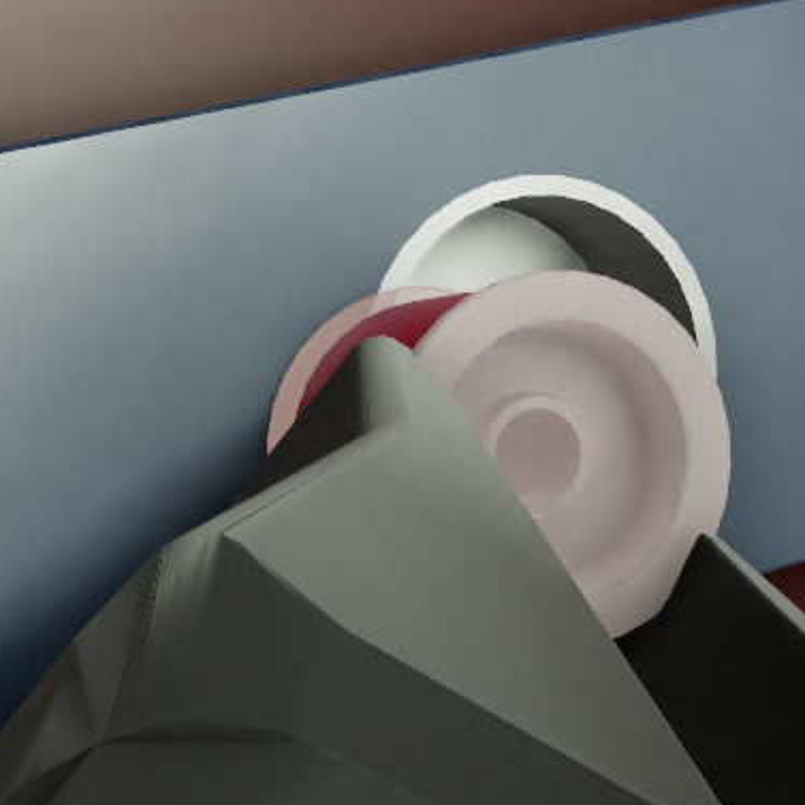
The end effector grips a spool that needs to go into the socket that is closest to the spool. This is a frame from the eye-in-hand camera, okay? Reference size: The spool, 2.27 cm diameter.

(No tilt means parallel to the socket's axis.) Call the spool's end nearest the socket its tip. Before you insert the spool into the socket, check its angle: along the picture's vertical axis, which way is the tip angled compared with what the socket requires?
Down
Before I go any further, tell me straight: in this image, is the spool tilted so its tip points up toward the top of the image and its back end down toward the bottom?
No
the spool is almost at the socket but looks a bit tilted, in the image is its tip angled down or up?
its tip is angled down.
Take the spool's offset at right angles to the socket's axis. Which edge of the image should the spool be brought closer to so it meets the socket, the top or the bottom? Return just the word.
top
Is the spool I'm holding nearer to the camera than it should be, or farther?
It's nearer than it should be.
